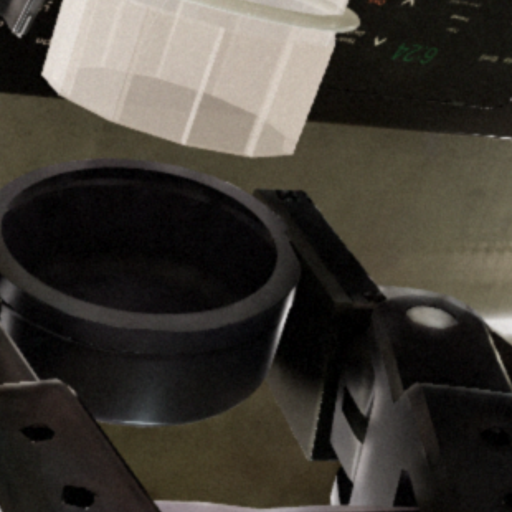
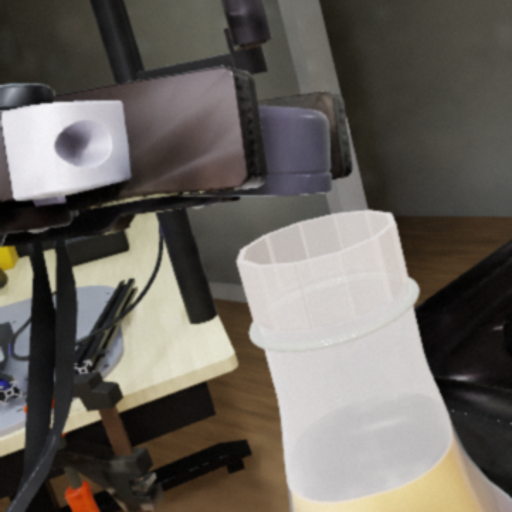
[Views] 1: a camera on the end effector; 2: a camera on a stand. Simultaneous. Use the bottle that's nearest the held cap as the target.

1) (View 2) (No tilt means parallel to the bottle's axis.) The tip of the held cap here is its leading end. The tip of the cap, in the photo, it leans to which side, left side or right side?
left

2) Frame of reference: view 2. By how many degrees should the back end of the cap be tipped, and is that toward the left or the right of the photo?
15°, toward the left.

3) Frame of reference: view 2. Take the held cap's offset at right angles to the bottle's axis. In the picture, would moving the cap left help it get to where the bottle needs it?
No

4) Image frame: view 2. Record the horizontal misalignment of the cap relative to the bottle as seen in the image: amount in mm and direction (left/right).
14.1 mm left

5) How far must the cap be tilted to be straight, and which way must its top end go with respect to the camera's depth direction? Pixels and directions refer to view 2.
6 degrees, top end toward the camera

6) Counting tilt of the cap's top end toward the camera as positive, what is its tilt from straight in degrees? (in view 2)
-6°
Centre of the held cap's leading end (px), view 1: (137, 233)
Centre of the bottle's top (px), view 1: (168, 106)
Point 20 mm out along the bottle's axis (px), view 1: (124, 238)
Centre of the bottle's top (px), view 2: (317, 236)
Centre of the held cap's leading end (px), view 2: (236, 190)
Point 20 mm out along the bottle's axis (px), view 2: (295, 149)
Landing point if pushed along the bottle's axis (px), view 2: (252, 248)
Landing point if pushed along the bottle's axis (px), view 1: (171, 135)

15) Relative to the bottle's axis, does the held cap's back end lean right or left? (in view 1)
Right

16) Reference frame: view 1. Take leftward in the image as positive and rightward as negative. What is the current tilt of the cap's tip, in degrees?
9°
